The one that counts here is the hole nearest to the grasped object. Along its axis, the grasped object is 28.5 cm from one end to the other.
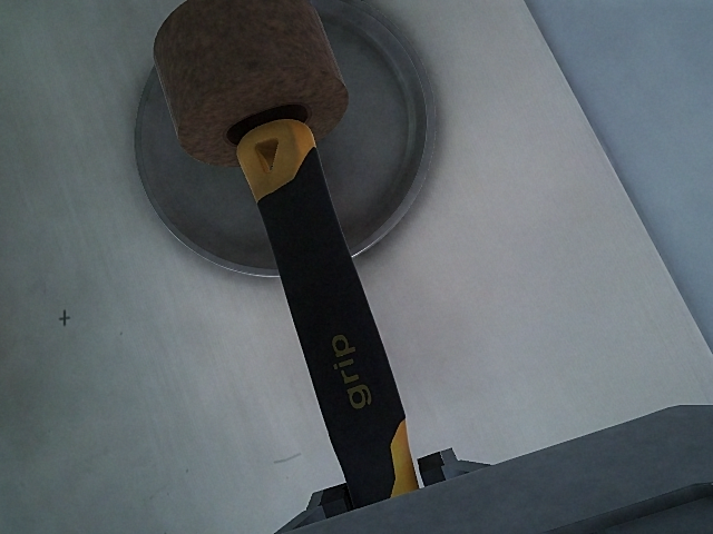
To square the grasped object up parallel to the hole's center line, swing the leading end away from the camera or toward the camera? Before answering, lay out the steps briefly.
If it were straight, the grasped object would be seen about 62° from end-on
It's seen about 56° from end-on
Its rear end leans 62 - 56 = 6° toward the camera, so its leading end points away from the camera
So: Toward
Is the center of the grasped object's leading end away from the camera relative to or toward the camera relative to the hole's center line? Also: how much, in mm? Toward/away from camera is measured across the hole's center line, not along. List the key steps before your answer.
Leading end at (270, 132), hole at (268, 125)
Gap along the axis ≈ 6.2 mm
Pushed straight in, it lands at (266, 120)
Its miss has a component of 5.3 px toward the camera
Scale that way ≈ 1.06 px/mm
Offset = 5.3 / 1.06 = 5.0 mm
So: Toward, 5.0 mm
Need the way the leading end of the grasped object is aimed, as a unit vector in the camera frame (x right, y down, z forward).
[-0.31, -0.92, 0.25]
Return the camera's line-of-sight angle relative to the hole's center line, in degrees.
62 degrees
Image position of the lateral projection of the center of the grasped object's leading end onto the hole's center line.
(272, 137)
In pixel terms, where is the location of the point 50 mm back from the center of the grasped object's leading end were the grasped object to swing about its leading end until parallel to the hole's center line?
(304, 229)
